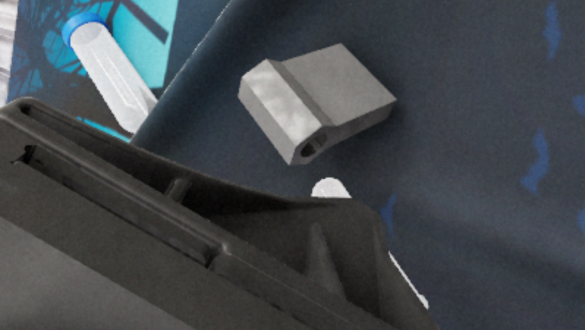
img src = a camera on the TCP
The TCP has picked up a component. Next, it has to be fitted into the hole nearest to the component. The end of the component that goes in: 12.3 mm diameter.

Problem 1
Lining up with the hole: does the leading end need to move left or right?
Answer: Right
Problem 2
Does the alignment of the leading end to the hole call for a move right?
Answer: Yes
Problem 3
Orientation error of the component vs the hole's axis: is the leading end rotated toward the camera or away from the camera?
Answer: Away
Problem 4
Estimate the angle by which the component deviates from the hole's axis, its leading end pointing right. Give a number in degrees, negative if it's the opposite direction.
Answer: +3
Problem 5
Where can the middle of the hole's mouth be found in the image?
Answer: [314, 145]
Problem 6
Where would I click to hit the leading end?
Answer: [321, 183]
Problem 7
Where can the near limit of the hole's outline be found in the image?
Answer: [310, 140]
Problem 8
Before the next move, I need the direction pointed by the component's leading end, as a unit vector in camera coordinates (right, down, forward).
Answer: [-0.42, -0.52, 0.75]
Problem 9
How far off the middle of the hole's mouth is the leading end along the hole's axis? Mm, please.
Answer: 13.7 mm
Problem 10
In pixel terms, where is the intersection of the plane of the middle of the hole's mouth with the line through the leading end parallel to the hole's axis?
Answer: [300, 156]
